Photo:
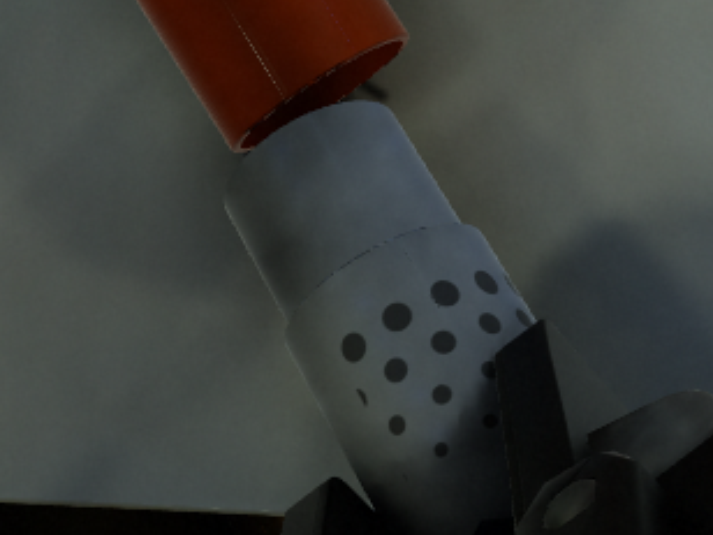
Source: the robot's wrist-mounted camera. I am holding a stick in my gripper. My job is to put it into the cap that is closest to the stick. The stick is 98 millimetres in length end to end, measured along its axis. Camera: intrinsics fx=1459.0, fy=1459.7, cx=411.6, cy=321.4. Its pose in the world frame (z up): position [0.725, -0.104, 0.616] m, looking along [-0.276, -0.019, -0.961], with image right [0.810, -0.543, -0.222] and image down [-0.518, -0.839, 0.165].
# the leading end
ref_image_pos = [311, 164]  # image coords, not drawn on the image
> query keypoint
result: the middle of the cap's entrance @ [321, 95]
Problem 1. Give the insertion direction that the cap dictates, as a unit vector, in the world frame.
[0.00, 1.00, 0.00]
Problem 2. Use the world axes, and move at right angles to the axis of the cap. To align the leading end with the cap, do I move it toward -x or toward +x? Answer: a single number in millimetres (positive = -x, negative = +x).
-3.1
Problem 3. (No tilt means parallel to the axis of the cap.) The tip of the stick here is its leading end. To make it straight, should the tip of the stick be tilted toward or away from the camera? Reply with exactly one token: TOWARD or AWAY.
TOWARD
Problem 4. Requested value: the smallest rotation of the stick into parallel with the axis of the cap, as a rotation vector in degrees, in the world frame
[21, 0, -3]
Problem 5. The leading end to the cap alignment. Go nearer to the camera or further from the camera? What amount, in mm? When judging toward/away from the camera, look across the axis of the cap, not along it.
further, 9.5 mm
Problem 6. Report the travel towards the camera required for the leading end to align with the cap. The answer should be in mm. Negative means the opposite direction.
-9.5
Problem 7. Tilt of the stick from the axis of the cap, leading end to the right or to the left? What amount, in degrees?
right, 2.2°
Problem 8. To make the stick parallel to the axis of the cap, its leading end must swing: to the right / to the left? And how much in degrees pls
left, 2.2°
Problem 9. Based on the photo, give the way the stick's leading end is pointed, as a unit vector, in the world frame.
[-0.06, 0.93, -0.36]
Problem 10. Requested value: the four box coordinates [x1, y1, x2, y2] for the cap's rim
[240, 40, 402, 148]
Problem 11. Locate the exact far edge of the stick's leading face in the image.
[334, 200]
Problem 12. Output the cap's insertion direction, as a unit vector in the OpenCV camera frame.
[-0.54, -0.84, -0.02]
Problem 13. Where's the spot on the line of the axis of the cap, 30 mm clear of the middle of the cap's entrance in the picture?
[449, 292]
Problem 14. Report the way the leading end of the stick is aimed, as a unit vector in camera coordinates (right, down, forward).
[-0.47, -0.81, 0.34]
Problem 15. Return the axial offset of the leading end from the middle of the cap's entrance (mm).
7.7 mm
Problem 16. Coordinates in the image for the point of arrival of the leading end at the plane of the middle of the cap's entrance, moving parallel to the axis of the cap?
[276, 111]
